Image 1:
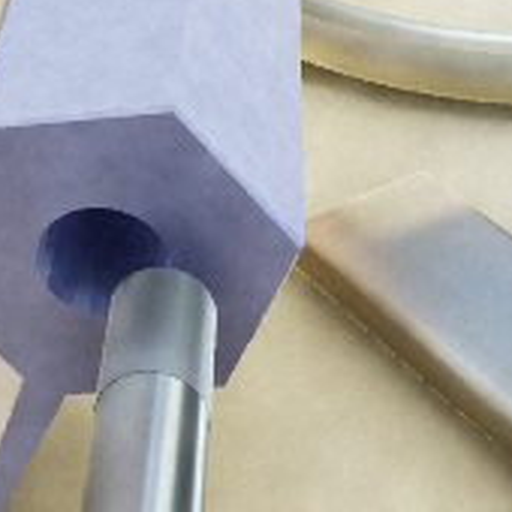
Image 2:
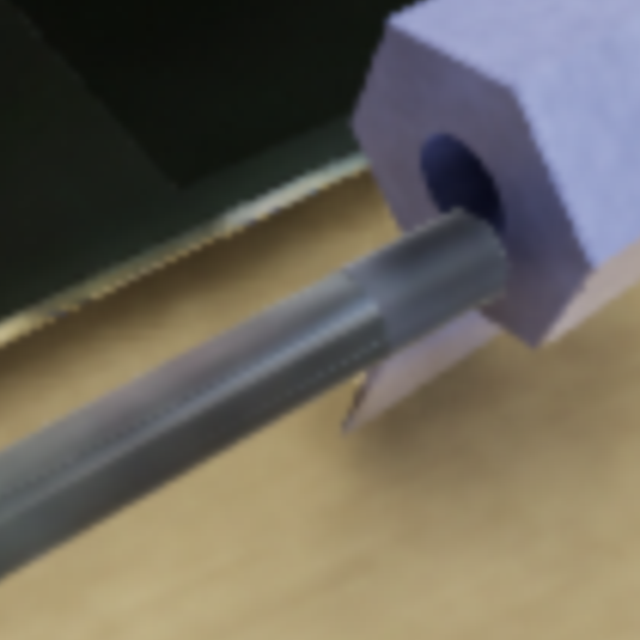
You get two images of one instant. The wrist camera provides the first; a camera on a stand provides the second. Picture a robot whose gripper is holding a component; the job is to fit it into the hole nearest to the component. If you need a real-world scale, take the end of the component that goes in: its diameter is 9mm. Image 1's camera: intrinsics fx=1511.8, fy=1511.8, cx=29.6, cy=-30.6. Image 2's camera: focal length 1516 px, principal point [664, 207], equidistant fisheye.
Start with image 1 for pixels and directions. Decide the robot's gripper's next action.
Tilt the component's back end 6° further from the camera, pivoting on its leading end. Shift the component 5.7 mm to the left and 1.6 mm nearer to the camera. Then guide it straight in.
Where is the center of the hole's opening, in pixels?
[102, 262]
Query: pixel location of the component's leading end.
[163, 305]
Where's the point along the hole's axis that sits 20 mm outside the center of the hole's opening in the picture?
[75, 427]
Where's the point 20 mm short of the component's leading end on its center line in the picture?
[147, 459]
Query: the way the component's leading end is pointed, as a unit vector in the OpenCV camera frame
[0.14, -0.38, 0.92]
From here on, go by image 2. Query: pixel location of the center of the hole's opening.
[461, 190]
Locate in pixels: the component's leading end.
[481, 250]
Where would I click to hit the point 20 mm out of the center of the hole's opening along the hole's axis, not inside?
[294, 290]
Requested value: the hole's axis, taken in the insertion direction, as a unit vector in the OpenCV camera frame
[0.67, -0.45, 0.59]
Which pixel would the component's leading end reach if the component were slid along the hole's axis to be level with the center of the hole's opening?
[500, 238]
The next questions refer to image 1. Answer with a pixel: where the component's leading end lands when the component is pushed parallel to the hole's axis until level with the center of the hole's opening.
[165, 287]
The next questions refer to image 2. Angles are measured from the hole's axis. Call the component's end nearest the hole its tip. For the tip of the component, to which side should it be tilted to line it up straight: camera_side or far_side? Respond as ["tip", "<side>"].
["tip", "camera_side"]
